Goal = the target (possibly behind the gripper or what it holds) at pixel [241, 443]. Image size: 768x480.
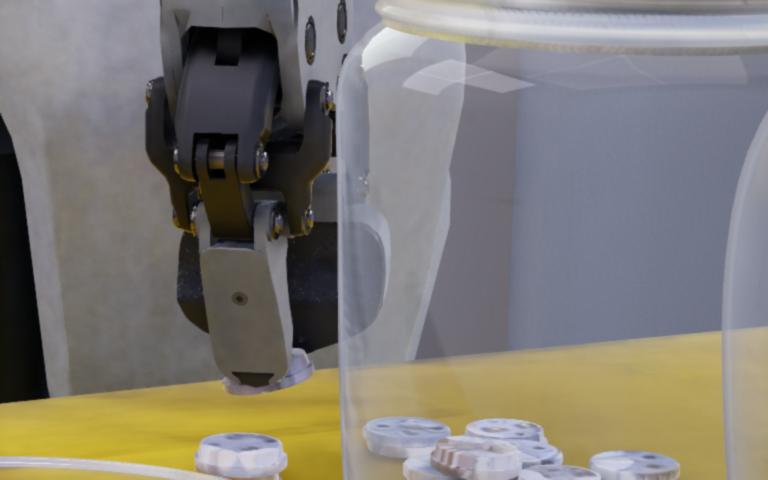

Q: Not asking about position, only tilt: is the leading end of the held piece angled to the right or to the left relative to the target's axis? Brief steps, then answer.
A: Leading end at (269,382)
10 mm back along its center line: (262,347)
If it were straight, that would be at (270,347)
The difference has a component of 8.3 px to the left
At about 3.58 px/mm, that's 8.3 / 3.58 = 2.3 mm
Its top leans asin(2.3 / 10) = 13° that way, so its leading end points to the right
Answer: Right
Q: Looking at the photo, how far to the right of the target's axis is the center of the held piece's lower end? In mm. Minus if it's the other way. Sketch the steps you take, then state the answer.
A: Leading end at (269,382), target at (241,443)
Gap along the axis ≈ 16.2 mm
Pushed straight on, it lands at (268,438)
Its miss has a component of 26.9 px to the right
Scale that way ≈ 3.57 px/mm
Offset = 26.9 / 3.57 = 7.5 mm
Answer: 7.5
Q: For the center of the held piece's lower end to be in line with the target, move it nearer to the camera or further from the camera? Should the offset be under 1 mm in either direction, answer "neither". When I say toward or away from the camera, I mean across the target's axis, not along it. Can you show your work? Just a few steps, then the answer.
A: Leading end at (269,382), target at (241,443)
Gap along the axis ≈ 16.2 mm
Pushed straight on, it lands at (268,438)
Its miss has a component of 5.3 px further from the camera
Scale that way ≈ 0.91 px/mm
Offset = 5.3 / 0.91 = 5.8 mm
Answer: Nearer
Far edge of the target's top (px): (241,432)
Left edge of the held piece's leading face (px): (224,391)
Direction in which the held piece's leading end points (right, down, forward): [0.20, 0.96, 0.18]
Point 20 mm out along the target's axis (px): (242,373)
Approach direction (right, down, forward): [-0.03, 0.98, 0.18]
